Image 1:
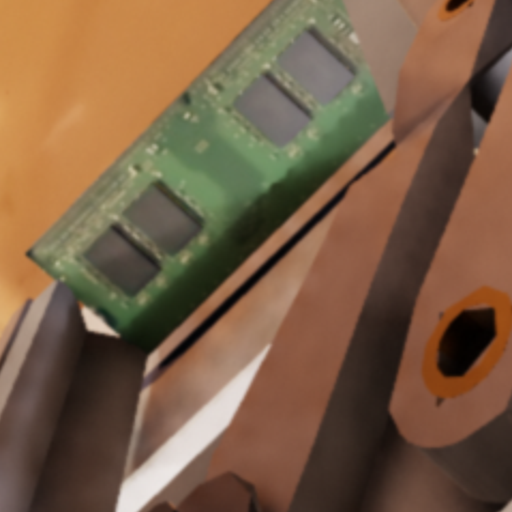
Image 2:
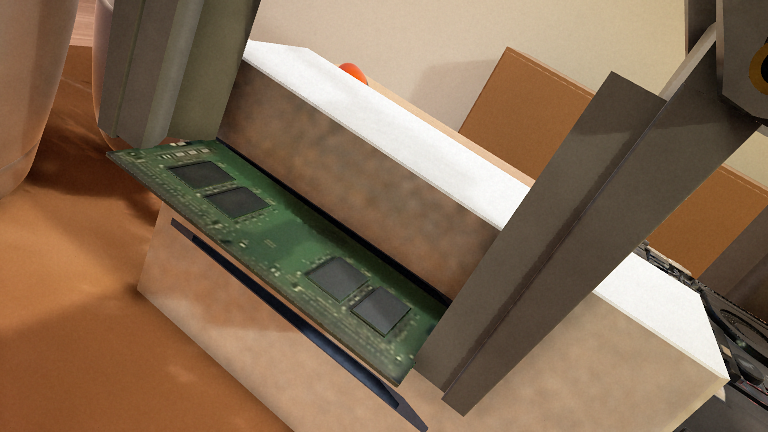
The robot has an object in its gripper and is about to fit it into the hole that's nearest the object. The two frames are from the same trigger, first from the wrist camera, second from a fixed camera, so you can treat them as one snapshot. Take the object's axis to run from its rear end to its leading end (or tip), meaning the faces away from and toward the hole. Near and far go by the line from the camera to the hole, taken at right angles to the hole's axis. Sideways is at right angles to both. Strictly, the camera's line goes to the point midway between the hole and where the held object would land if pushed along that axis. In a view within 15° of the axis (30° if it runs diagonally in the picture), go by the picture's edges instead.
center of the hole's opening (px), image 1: (302, 233)
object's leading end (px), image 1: (286, 220)
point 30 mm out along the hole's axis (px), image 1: (179, 118)
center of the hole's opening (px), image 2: (332, 224)
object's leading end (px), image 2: (323, 219)
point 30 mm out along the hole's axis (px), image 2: (246, 263)
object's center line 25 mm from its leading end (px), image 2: (250, 252)
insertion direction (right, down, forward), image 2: [0.44, -0.23, 0.87]
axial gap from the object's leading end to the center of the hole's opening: 4.6 mm
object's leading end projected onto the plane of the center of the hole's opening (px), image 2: (334, 215)
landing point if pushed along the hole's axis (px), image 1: (305, 237)
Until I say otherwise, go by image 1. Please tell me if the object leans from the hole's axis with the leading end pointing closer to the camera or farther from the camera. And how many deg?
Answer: 0°
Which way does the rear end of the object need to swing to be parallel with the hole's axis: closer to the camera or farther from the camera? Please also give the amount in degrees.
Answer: 0°
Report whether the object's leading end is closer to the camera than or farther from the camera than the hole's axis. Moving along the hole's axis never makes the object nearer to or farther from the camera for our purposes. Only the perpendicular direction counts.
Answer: closer
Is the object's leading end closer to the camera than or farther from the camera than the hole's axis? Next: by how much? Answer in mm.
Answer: closer, 2.4 mm
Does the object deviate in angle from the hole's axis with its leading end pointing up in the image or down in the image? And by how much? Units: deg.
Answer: up, 1°
